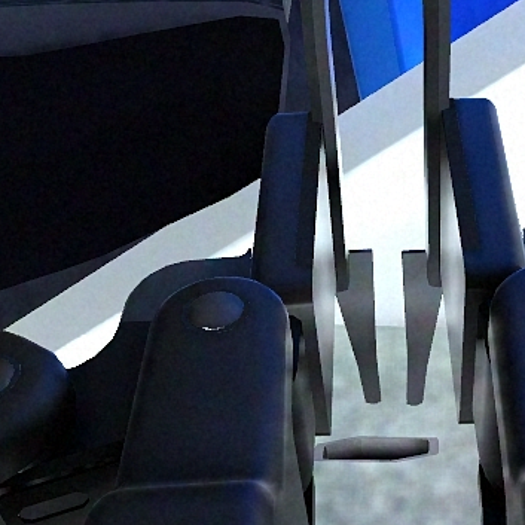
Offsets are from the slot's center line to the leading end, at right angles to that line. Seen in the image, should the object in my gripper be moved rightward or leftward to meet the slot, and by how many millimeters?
Leftward, 3.2 mm

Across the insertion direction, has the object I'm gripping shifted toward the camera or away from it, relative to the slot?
It has shifted away from the camera.

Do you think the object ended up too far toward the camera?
No

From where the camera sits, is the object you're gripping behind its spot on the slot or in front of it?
Behind
